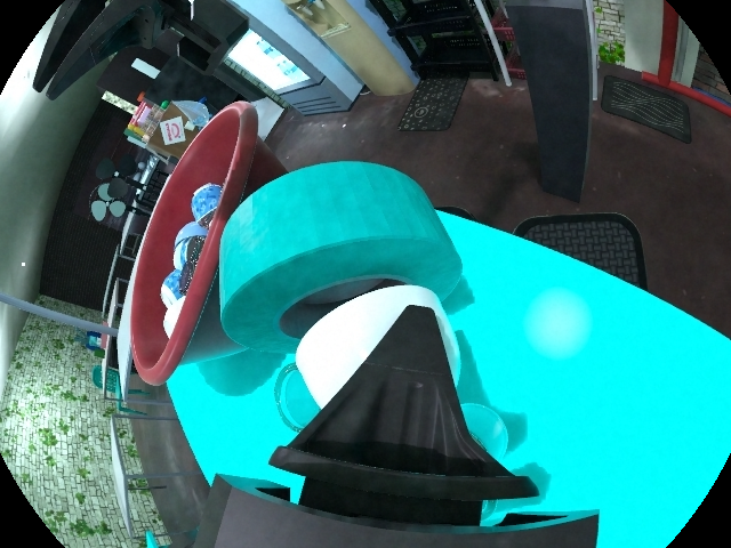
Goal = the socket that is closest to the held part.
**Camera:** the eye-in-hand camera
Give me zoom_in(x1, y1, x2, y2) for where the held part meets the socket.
zoom_in(250, 120, 550, 420)
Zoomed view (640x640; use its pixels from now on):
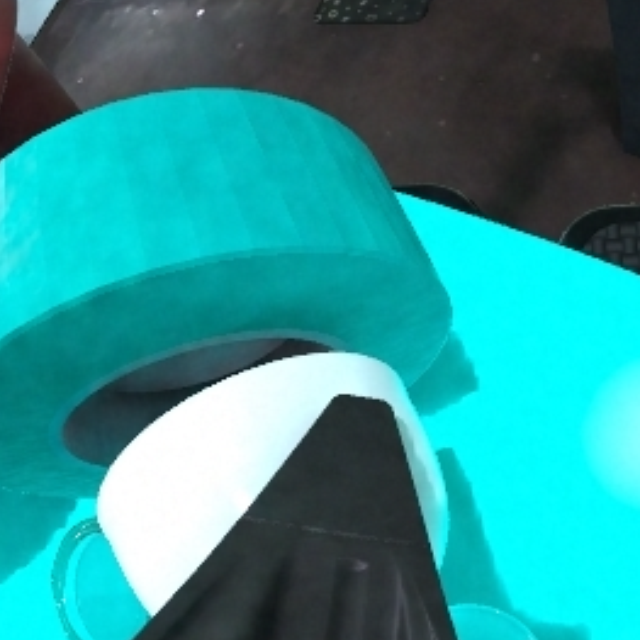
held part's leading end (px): (259, 469)
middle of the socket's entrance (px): (208, 415)
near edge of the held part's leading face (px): (230, 374)
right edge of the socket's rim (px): (347, 375)
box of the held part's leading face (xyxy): [95, 350, 402, 553]
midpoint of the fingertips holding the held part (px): (331, 493)
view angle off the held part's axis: 63 degrees
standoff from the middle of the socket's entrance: 23.7 mm
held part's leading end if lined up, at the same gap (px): (229, 493)
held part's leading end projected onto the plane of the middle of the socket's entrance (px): (233, 385)
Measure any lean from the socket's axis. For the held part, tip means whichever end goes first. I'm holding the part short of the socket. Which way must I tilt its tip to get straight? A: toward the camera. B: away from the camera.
A
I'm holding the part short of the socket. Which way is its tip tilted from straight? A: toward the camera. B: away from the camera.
B
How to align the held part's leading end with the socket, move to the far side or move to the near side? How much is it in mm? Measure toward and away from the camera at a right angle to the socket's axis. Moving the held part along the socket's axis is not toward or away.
far side, 15.9 mm
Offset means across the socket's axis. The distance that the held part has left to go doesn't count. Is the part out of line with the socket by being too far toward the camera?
Yes
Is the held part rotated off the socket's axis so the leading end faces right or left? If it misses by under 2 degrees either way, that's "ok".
left
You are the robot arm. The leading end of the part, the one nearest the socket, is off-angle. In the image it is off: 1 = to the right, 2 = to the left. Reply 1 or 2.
2
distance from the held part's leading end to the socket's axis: 18.3 mm
